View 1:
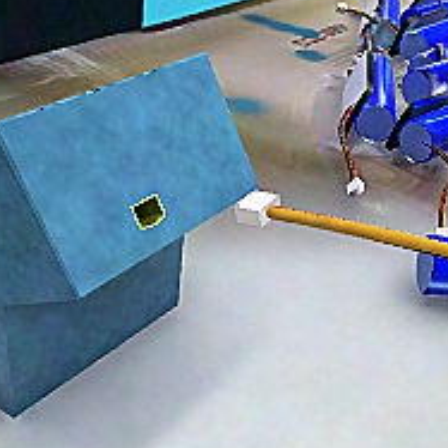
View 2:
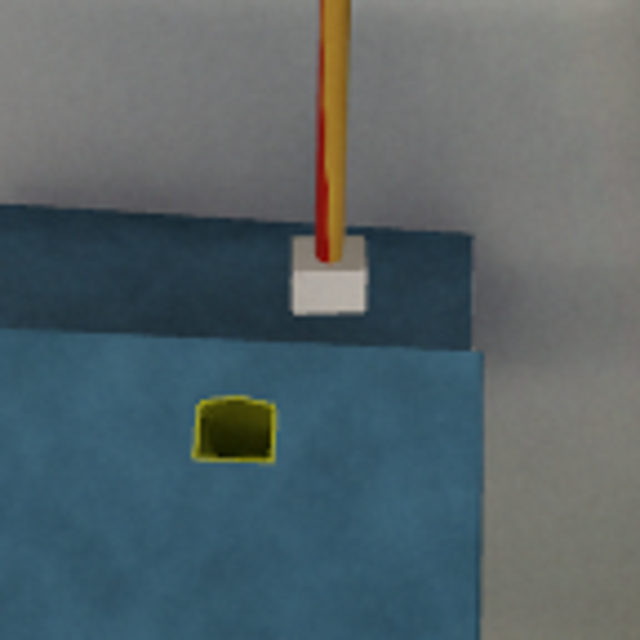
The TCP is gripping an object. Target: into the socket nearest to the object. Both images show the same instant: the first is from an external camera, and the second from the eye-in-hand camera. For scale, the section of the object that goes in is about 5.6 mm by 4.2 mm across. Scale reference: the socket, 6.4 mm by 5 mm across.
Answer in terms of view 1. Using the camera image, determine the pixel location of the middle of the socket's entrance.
[149, 212]
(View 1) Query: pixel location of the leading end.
[245, 207]
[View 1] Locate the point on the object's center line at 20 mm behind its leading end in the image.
[348, 217]
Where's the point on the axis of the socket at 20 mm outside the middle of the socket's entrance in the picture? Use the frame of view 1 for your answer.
[217, 199]
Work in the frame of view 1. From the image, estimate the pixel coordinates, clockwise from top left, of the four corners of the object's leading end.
[232, 206], [253, 190], [258, 209], [238, 225]
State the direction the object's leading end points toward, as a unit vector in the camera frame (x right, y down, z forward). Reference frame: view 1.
[-0.85, -0.09, 0.52]
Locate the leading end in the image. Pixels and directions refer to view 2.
[328, 294]
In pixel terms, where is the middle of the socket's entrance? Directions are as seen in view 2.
[235, 428]
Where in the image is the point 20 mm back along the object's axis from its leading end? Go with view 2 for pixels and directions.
[332, 138]
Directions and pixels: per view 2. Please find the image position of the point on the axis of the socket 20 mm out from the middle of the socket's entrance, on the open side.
[228, 352]
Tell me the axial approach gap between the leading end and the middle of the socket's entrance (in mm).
34.4
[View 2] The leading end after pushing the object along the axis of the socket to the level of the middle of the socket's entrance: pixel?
[327, 431]
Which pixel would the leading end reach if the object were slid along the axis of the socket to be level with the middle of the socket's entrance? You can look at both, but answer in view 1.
[119, 229]
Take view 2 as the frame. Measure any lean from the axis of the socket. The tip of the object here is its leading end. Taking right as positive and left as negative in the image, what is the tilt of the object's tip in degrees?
-1.7°
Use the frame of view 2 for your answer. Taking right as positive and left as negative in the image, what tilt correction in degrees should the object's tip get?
1.7°
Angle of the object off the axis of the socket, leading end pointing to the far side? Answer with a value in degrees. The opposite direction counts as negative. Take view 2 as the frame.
-12.4
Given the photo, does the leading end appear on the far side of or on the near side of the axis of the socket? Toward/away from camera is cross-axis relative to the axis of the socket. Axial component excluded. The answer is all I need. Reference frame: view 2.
Near side
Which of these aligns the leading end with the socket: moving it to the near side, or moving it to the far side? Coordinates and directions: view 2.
Far side
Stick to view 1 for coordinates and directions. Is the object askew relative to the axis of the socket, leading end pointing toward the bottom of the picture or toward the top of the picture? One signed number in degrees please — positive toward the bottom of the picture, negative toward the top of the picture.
-12.1
